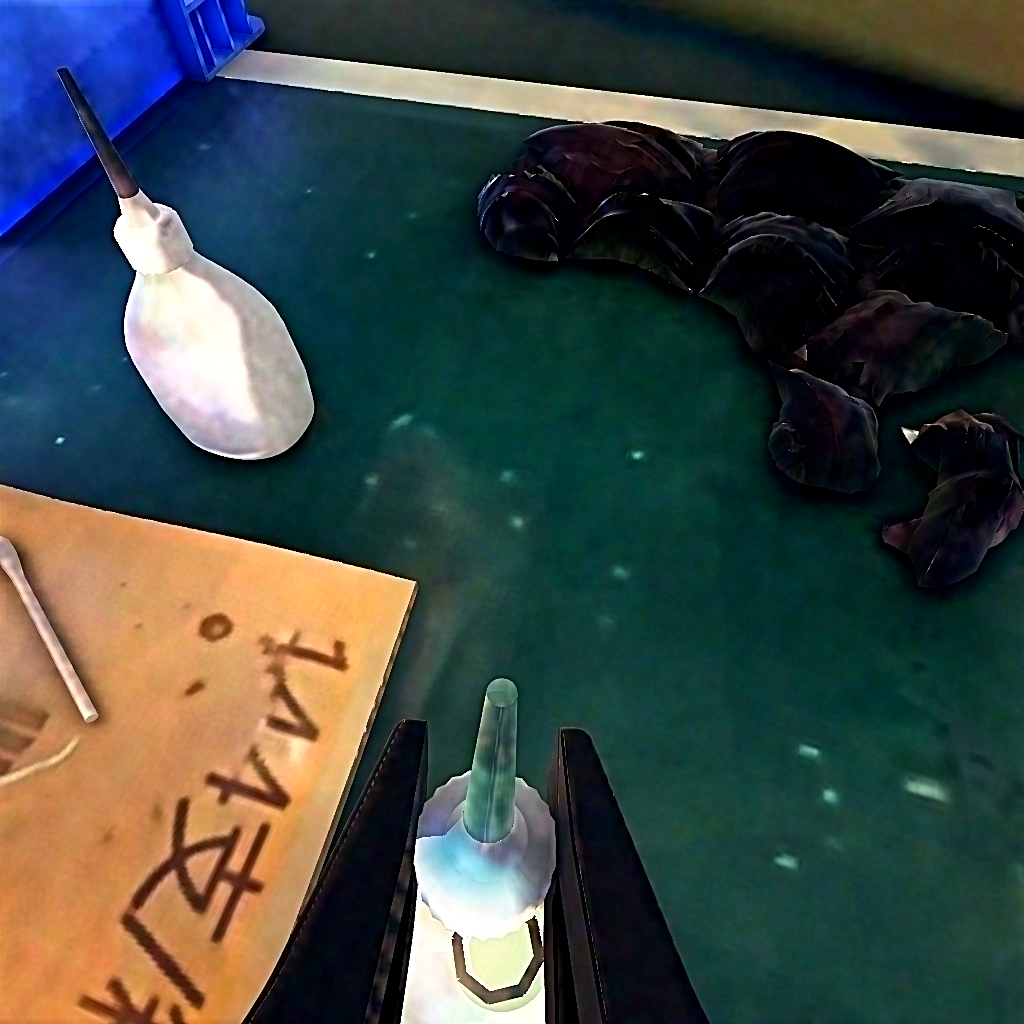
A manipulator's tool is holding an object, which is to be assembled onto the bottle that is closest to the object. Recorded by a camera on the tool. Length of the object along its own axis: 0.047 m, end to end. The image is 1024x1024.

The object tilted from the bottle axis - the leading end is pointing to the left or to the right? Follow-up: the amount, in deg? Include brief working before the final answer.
Leading end at [483, 863]
30 mm back along its center line: [492, 775]
If it were straight, that would be at [453, 816]
The difference has a component of 37.2 px to the right
At about 11.43 px/mm, that's 37.2 / 11.43 = 3.3 mm
Its back end leans asin(3.3 / 30) = 6° that way, so its leading end points to the left
So: Left, 6 deg
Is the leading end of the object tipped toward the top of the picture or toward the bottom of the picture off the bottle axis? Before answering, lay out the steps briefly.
Leading end at [483, 863]
30 mm back along its center line: [492, 775]
If it were straight, that would be at [453, 816]
The difference has a component of 41.4 px toward the top of the picture
At about 12.06 px/mm, that's 41.4 / 12.06 = 3.4 mm
Its back end leans asin(3.4 / 30) = 7° that way, so its leading end points toward the bottom of the picture
So: Down
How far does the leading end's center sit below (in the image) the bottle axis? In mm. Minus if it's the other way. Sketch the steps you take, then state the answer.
Leading end at [483, 863], bottle at [497, 948]
Gap along the axis ≈ 14.4 mm
Pushed straight on, it lands at [492, 878]
Its miss has a component of 69.9 px toward the top of the picture
Scale that way ≈ 8.51 px/mm
Offset = 69.9 / 8.51 = 8.2 mm
So: -8.2
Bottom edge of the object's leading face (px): [482, 941]
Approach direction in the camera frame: [0.05, 0.54, 0.84]
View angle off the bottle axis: 4 deg
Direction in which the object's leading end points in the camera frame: [-0.06, 0.63, 0.77]
